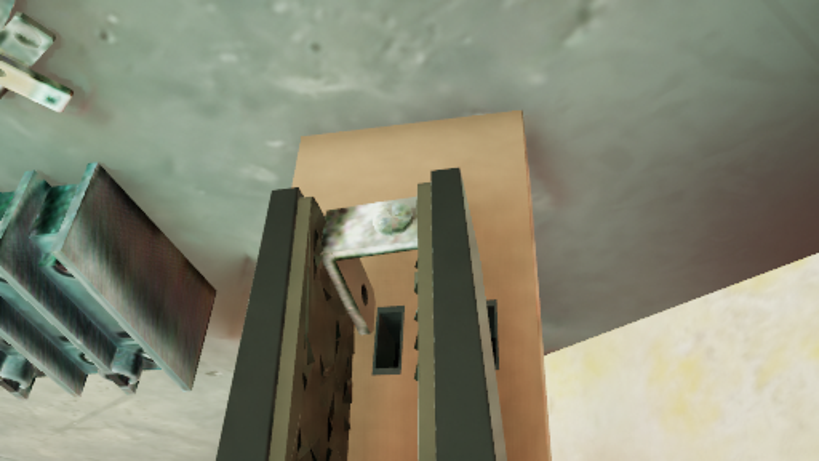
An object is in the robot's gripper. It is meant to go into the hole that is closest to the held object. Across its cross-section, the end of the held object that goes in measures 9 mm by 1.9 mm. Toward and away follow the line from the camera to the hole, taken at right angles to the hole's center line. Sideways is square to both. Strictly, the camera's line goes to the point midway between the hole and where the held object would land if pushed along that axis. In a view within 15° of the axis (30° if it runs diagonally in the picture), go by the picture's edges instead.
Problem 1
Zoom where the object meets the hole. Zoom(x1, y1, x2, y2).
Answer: zoom(230, 191, 500, 461)
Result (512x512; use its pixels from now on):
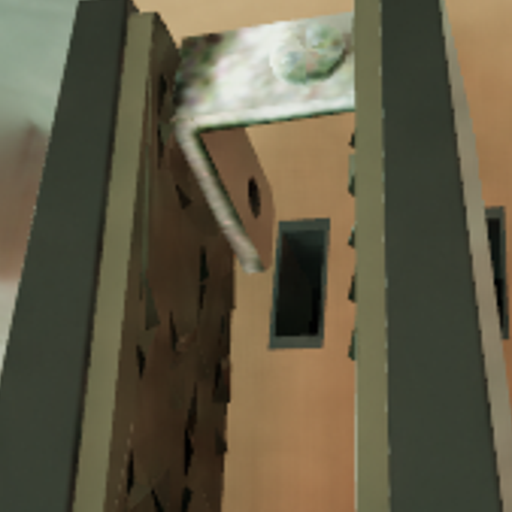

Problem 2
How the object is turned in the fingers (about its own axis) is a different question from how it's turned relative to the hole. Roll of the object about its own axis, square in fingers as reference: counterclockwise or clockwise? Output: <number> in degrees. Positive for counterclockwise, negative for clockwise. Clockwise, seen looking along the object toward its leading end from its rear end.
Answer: +1

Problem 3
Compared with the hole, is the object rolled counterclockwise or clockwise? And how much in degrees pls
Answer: Counterclockwise, 3°

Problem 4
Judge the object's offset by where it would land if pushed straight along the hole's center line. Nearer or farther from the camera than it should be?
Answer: nearer

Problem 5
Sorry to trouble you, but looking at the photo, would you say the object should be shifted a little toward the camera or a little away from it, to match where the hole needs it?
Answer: away

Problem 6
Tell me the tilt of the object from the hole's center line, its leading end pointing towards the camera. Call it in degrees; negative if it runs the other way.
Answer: +7

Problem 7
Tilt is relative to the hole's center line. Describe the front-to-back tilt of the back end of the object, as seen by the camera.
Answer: Leaning away from the camera

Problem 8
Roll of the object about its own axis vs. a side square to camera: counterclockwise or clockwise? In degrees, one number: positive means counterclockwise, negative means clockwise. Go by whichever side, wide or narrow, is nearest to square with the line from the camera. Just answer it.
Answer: -24

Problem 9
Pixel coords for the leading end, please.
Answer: (263, 239)

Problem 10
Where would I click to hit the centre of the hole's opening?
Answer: (300, 282)

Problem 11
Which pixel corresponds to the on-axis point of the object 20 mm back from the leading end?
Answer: (194, 94)

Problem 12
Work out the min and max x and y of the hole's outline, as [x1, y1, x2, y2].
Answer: [274, 229, 324, 337]

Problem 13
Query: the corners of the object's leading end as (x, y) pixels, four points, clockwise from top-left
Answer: (256, 201), (275, 198), (270, 280), (249, 283)

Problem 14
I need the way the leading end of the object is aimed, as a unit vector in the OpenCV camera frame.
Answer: [0.23, 0.67, 0.71]

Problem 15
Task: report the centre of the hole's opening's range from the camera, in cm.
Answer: 12.8 cm

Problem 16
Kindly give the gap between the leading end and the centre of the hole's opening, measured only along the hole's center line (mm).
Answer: 15 mm

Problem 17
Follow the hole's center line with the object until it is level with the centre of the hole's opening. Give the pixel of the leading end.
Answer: (302, 309)
